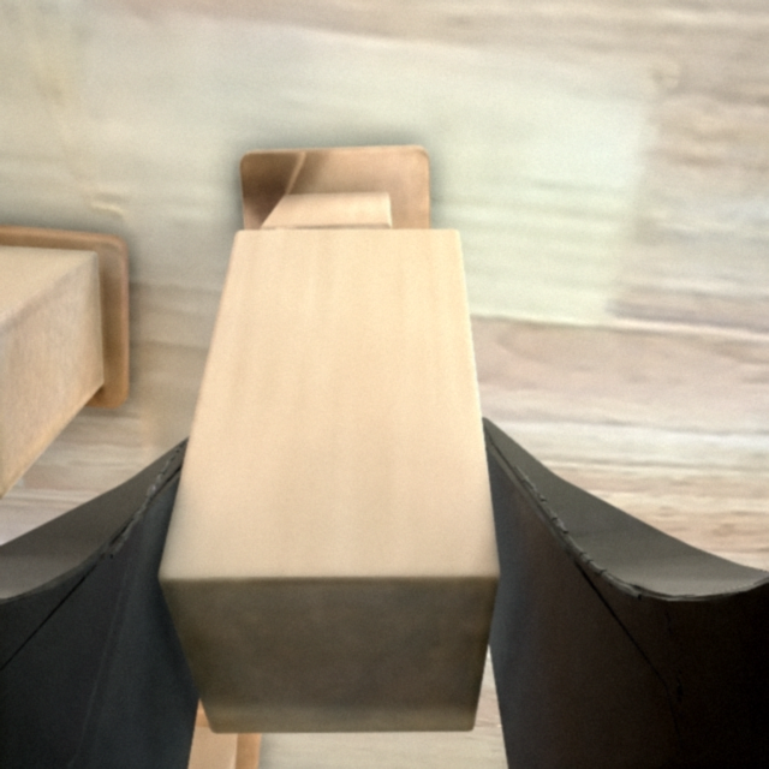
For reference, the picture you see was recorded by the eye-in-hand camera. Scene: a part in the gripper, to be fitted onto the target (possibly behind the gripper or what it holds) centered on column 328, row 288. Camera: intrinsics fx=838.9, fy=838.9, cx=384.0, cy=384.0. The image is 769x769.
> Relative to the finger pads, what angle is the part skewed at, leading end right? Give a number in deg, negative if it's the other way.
1
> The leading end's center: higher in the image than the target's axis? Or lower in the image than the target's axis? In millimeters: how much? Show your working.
Leading end at [352, 318], target at [328, 288]
Gap along the axis ≈ 31.3 mm
Pushed straight on, it lands at [356, 281]
Its miss has a component of 6.8 px up in the image
Scale that way ≈ 4.05 px/mm
Offset = 6.8 / 4.05 = 1.7 mm
Answer: 1.7 mm higher
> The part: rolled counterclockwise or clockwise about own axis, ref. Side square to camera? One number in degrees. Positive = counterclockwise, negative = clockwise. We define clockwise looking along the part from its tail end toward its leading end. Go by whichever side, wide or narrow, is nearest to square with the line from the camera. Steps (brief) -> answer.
Across its leading end, its midline runs from [249, 319] to [454, 317]
Square to the camera, that would run from [248, 313] to [454, 323]
So it's rolled about 4° counterclockwise
Answer: 4
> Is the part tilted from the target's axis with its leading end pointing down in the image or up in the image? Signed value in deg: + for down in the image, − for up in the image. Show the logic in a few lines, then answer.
Leading end at [352, 318]
50 mm back along its center line: [343, 511]
If it were straight, that would be at [341, 412]
The difference has a component of 109.6 px down in the image
At about 5.75 px/mm, that's 109.6 / 5.75 = 19.1 mm
Its tail end leans asin(19.1 / 50) = 22° that way, so its leading end points up in the image
Answer: -22
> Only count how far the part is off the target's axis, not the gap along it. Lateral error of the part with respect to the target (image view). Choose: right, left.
Right
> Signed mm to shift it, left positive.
6.7 mm
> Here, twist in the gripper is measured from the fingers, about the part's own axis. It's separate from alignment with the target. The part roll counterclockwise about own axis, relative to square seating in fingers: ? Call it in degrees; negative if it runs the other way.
1
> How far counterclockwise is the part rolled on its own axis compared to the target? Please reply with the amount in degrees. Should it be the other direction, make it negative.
-1
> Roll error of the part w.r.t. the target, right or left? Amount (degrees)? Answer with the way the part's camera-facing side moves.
1° right
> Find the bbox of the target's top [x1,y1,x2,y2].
[257, 221, 395, 351]
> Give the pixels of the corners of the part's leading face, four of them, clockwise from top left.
[234, 229], [459, 226], [450, 393], [261, 395]
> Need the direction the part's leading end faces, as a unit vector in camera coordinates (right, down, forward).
[0.00, -0.69, 0.73]
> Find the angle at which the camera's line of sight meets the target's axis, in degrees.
15
